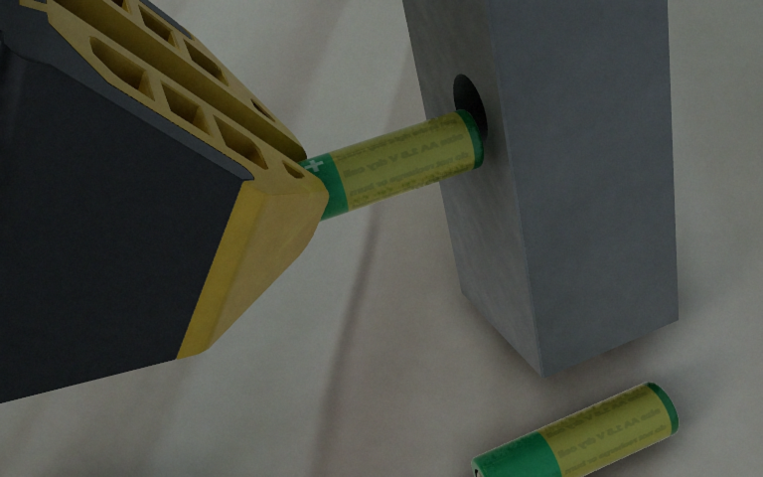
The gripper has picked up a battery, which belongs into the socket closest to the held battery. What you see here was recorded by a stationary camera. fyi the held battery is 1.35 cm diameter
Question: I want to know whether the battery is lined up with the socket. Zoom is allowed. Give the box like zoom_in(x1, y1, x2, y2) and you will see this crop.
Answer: zoom_in(280, 0, 540, 260)
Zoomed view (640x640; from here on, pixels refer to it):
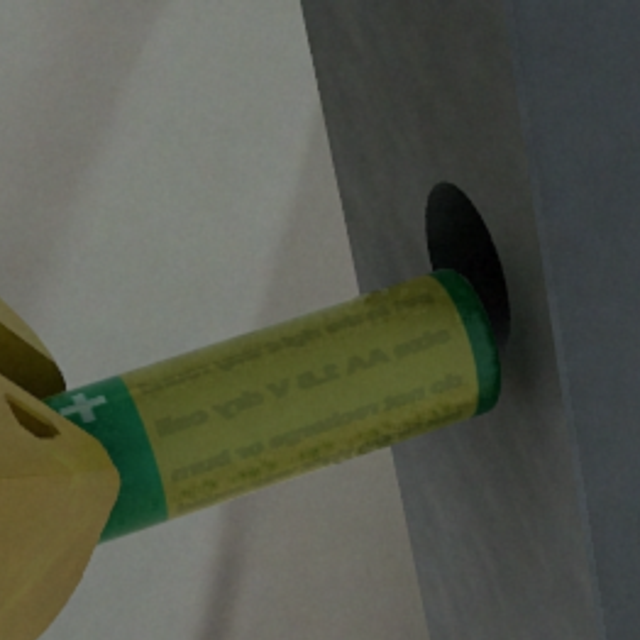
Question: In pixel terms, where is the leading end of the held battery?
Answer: (476, 336)
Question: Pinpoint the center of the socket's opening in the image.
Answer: (466, 271)
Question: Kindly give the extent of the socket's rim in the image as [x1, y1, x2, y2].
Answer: [425, 181, 510, 358]
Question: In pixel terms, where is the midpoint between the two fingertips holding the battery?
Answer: (65, 470)
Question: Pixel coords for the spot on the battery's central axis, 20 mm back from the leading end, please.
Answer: (271, 405)
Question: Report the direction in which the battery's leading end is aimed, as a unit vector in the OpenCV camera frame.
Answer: [0.93, -0.33, 0.17]
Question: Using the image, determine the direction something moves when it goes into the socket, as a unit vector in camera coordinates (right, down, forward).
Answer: [0.92, -0.34, 0.20]
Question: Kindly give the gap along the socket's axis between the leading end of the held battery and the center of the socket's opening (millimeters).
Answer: 2.0
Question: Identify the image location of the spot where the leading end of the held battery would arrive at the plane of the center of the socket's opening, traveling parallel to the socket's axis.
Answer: (496, 329)
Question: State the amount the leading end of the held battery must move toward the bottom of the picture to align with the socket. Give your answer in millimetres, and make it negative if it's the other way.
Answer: -5.9
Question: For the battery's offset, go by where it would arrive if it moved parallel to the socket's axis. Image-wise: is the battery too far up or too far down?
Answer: Too far down
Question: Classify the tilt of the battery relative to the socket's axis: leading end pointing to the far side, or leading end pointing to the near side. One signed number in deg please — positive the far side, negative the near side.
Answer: -2
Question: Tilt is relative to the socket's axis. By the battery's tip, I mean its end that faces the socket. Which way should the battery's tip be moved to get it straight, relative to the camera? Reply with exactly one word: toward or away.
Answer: away
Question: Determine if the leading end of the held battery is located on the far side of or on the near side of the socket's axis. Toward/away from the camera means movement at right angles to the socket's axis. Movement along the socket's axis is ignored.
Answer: near side
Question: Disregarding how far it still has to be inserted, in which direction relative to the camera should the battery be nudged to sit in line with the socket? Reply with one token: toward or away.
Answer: away
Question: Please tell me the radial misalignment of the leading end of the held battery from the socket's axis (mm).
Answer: 6.5
